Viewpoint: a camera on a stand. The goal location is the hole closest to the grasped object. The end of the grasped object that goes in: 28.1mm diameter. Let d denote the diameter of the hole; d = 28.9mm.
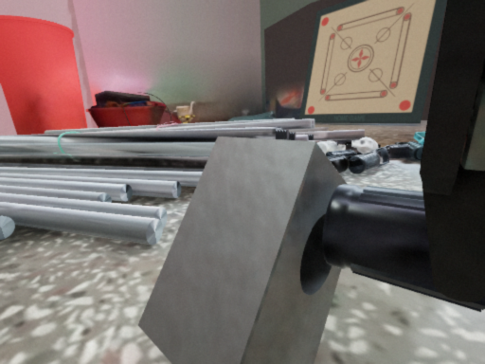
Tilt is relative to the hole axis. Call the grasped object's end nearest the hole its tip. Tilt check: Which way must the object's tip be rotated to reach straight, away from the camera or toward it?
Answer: The tip must be rotated 4° away from the camera.

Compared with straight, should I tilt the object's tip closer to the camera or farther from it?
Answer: Farther from the camera.

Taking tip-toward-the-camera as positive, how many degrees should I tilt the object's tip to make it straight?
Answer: -4 degrees

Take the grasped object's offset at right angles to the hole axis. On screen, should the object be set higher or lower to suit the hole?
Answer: lower

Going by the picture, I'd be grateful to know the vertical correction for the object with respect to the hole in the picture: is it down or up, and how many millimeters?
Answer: Down, 11 mm

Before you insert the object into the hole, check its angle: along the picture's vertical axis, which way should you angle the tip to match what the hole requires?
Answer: Up

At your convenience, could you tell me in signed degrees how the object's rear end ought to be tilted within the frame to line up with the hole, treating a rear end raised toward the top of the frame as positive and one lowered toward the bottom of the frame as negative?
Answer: -4°
